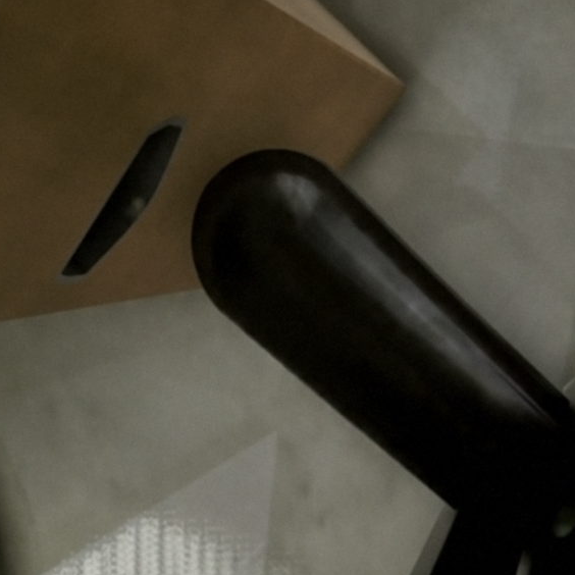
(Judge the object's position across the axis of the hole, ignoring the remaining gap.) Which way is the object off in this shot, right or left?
It's off to the right.

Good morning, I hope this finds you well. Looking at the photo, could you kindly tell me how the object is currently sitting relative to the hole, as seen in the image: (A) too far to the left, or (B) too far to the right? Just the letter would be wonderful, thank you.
B

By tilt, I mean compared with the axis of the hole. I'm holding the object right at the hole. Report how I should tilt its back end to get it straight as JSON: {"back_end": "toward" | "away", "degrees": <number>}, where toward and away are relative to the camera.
{"back_end": "toward", "degrees": 6.2}

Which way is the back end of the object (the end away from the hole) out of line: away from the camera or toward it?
Away from the camera

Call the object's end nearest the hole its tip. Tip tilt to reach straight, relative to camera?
6.2° away from the camera.

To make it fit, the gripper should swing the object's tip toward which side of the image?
Right
